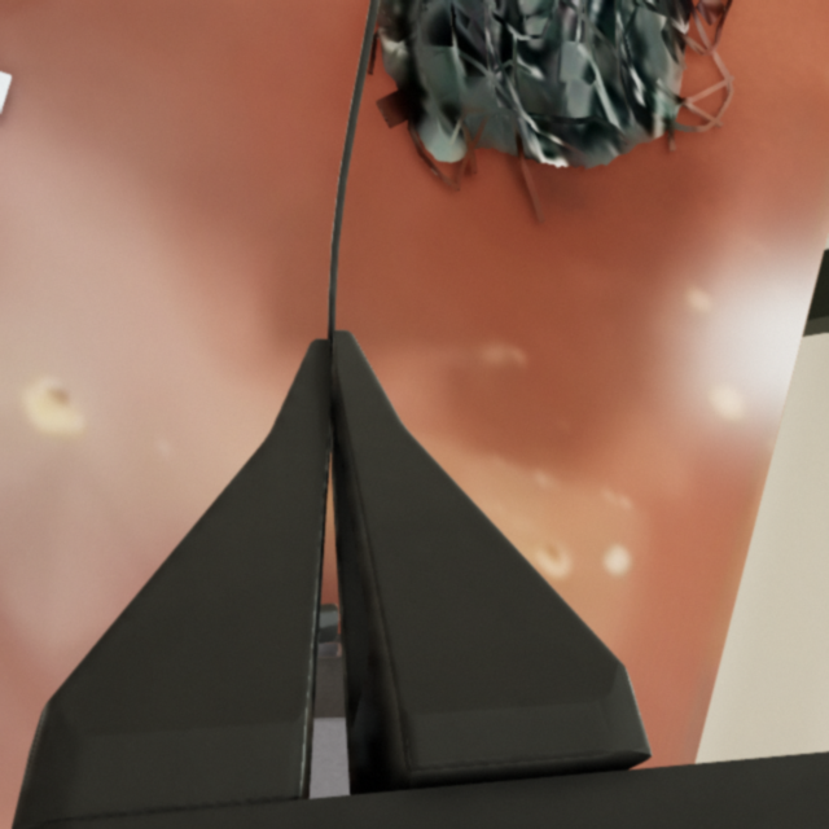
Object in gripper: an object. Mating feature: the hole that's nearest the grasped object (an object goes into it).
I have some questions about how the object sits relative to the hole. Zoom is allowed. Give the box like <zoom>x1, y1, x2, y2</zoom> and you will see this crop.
<zoom>260, 580, 390, 710</zoom>
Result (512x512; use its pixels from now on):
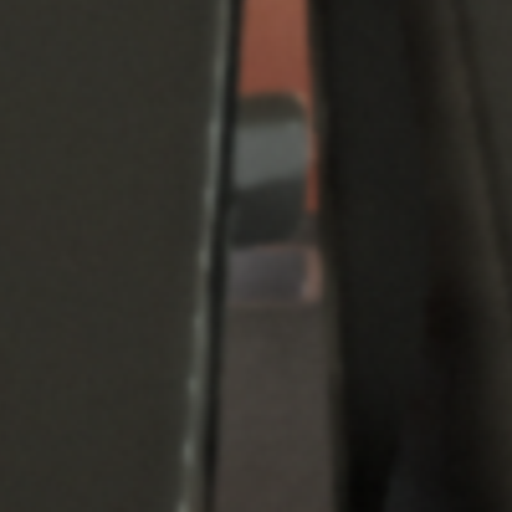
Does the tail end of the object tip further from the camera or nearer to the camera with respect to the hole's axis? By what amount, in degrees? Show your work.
Leading end at (212, 238)
10 mm back along its center line: (222, 124)
If it were straight, that would be at (215, 103)
The difference has a component of 18.8 px nearer to the camera
At about 10.7 px/mm, that's 18.8 / 10.7 = 1.8 mm
Its tail end leans asin(1.8 / 10) = 10° that way, so its leading end points further from the camera
=> Nearer, 10 degrees
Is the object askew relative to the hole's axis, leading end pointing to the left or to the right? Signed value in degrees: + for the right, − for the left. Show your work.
Leading end at (212, 238)
10 mm back along its center line: (222, 124)
If it were straight, that would be at (215, 103)
The difference has a component of 7.4 px to the right
At about 16.86 px/mm, that's 7.4 / 16.86 = 0.4 mm
Its tail end leans asin(0.4 / 10) = 2° that way, so its leading end points to the left
=> -2
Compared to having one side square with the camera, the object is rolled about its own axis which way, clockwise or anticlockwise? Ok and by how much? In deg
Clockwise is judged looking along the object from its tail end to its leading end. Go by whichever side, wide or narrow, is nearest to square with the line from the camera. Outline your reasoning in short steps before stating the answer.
Across its leading end, its midline runs from (124, 248) to (299, 227)
Square to the camera, that would run from (124, 235) to (300, 241)
So it's rolled about 11° anticlockwise
=> Anticlockwise, 11 degrees
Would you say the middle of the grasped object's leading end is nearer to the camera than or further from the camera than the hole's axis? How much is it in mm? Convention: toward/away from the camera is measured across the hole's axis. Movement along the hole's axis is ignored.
Further, 1.6 mm
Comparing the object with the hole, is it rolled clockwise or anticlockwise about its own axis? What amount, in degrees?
Anticlockwise, 10 degrees
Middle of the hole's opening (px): (206, 276)
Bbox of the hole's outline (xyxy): [101, 248, 307, 304]
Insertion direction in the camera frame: [-0.07, 0.94, 0.34]
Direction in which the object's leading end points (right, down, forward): [-0.14, 0.86, 0.49]
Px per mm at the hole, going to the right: 16.5
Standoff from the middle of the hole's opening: 1.5 mm
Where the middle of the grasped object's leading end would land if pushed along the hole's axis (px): (212, 257)
